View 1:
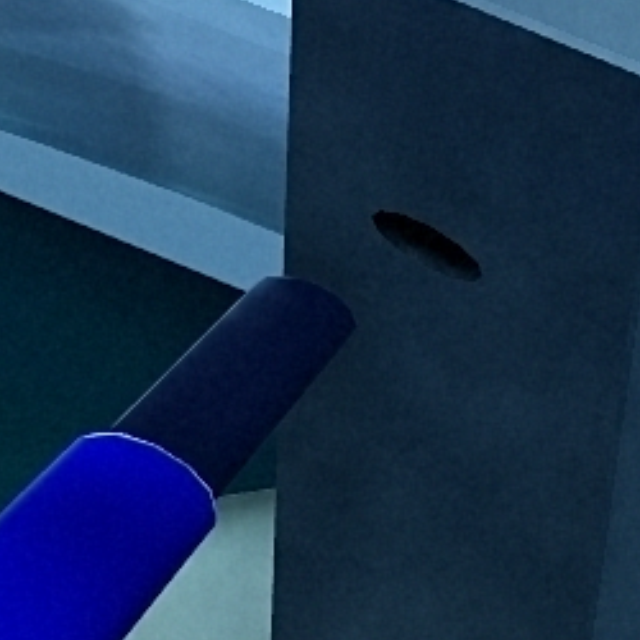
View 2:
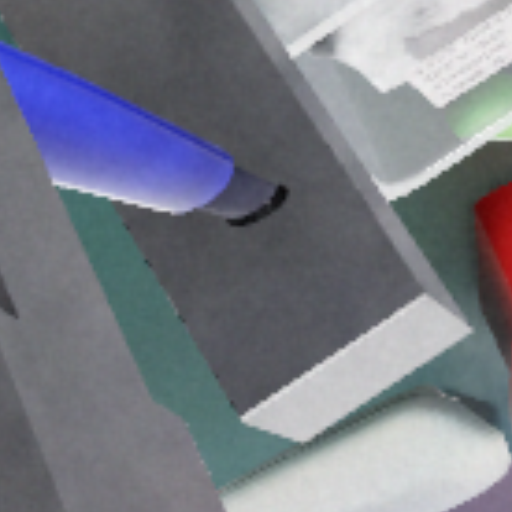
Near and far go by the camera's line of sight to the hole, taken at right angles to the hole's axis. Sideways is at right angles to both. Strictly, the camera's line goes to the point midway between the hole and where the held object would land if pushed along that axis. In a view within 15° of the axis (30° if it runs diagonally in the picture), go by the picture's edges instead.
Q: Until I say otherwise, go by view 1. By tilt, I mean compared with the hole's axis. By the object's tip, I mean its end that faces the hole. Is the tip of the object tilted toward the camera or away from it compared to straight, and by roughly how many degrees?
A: Away from the camera, 5°
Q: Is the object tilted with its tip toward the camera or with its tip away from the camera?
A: It's tilted 5° with its tip away from the camera.
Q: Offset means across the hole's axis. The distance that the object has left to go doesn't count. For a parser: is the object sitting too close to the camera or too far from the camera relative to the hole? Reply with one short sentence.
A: It is too close to the camera.
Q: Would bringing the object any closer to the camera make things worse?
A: Yes
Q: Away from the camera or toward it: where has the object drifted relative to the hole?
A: Toward it
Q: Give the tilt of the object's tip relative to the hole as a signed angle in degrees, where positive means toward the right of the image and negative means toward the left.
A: -2°
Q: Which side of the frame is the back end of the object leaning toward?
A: Right
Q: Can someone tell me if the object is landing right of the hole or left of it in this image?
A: It's landing left of it.
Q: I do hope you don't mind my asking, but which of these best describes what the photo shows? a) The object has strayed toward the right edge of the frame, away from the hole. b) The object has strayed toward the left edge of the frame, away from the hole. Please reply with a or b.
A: b
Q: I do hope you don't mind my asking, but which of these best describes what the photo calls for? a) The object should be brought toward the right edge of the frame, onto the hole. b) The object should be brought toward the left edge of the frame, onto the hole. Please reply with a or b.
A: a
